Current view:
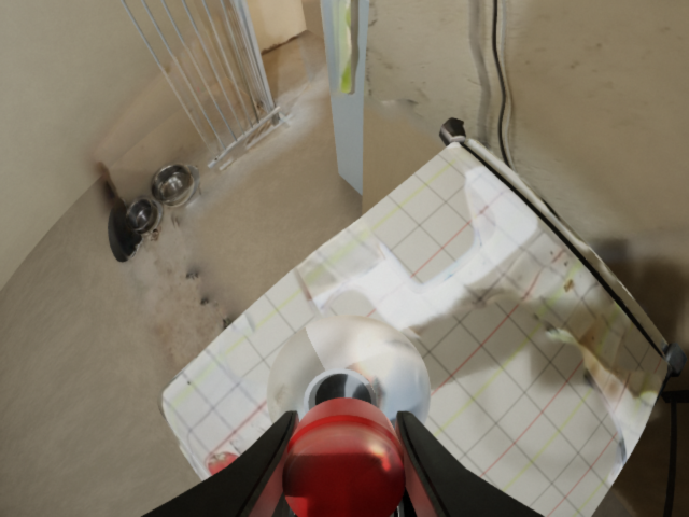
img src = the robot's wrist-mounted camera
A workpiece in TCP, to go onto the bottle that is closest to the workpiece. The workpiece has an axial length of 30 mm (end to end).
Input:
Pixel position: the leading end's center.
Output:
[345, 443]

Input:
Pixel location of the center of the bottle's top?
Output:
[339, 403]

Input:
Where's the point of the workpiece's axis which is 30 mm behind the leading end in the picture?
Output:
[343, 488]

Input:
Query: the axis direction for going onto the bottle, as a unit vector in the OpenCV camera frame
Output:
[0.07, 0.32, 0.94]

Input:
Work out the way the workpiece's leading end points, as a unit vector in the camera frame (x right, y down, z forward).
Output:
[0.01, 0.20, 0.98]

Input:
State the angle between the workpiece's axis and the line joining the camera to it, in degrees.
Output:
19 degrees

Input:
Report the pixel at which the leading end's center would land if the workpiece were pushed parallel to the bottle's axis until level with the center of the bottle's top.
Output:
[347, 438]

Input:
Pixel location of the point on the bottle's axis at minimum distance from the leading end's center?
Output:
[337, 406]

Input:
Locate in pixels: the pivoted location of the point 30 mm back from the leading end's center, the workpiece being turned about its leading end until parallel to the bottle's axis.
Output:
[334, 471]

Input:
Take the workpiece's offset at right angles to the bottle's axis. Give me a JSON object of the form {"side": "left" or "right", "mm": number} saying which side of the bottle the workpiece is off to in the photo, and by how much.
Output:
{"side": "right", "mm": 2.3}

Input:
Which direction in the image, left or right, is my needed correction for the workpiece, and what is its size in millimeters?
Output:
Left, 2.3 mm

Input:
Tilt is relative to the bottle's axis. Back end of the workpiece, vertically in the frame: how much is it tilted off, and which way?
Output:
7°, down

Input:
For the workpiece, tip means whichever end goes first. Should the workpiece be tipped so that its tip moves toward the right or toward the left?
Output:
Its tip should move toward the right.

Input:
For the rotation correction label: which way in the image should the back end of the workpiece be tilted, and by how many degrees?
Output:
Left, 3°

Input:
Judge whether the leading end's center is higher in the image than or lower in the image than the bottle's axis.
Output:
Lower

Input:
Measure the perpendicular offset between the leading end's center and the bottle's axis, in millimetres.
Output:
11.1 mm
